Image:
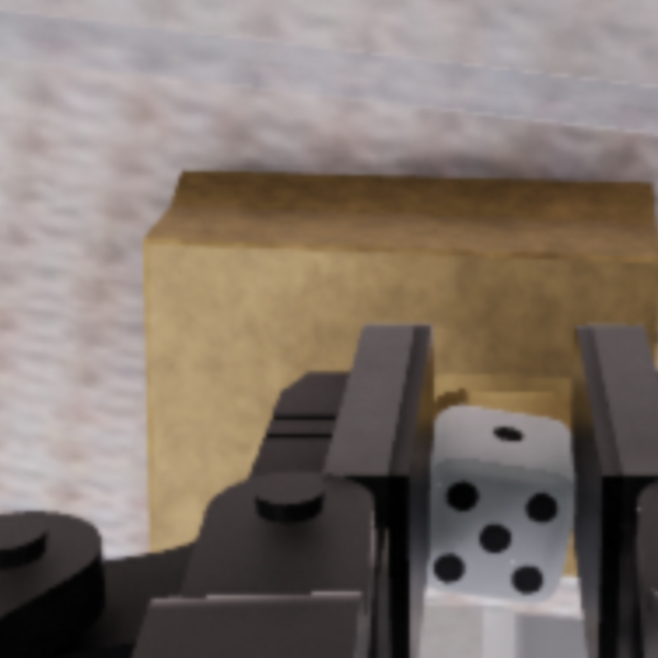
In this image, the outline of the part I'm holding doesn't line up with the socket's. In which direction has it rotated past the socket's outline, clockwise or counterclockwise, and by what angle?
Clockwise, 8.2°.
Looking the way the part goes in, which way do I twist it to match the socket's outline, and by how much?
Counterclockwise, 8.2°
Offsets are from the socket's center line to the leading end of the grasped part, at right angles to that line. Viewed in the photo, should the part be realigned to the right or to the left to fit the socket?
Right
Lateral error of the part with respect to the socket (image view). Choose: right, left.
Left
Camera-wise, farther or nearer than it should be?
Nearer
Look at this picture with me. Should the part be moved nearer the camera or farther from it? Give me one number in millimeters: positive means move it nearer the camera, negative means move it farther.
-5 mm
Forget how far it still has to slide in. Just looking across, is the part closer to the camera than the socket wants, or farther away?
closer
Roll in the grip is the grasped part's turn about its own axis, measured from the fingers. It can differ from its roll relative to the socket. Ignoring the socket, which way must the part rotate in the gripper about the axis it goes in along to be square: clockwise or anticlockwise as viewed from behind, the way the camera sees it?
anticlockwise
